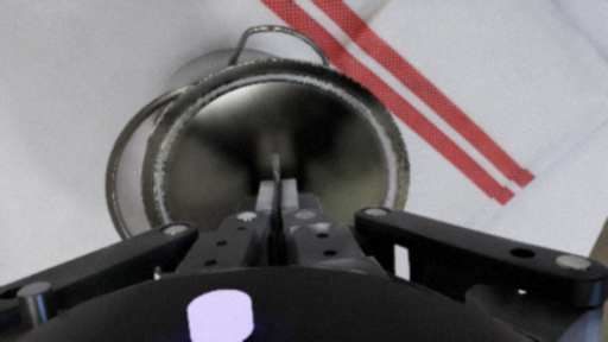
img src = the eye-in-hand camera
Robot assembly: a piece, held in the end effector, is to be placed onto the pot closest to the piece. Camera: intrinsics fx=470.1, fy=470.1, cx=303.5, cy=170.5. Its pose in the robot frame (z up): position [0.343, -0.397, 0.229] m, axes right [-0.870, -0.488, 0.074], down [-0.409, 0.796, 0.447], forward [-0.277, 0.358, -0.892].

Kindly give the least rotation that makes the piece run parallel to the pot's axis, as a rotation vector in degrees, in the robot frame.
[-1, 0, 0]

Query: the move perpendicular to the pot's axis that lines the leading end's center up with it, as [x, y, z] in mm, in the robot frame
[11.9, 13.2, 0.0]

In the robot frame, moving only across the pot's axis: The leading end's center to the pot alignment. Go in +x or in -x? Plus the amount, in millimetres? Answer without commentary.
+x, 11.9 mm

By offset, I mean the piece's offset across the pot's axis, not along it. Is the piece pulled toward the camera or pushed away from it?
pulled

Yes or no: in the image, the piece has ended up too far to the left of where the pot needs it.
No

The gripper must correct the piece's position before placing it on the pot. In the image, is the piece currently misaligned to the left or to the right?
To the right

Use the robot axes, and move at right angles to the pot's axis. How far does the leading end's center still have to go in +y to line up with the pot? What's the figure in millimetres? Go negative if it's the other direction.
13.2

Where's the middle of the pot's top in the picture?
[234, 201]

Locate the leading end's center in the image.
[278, 189]

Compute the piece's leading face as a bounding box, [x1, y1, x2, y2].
[160, 75, 390, 281]

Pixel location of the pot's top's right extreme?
[358, 204]

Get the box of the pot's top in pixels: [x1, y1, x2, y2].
[104, 78, 358, 297]

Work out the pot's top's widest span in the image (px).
254 px

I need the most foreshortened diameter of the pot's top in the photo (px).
219 px

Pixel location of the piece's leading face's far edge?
[272, 281]

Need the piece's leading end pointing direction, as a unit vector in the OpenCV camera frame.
[-0.09, -0.43, 0.90]

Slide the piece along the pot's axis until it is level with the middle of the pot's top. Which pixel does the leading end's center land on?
[277, 187]
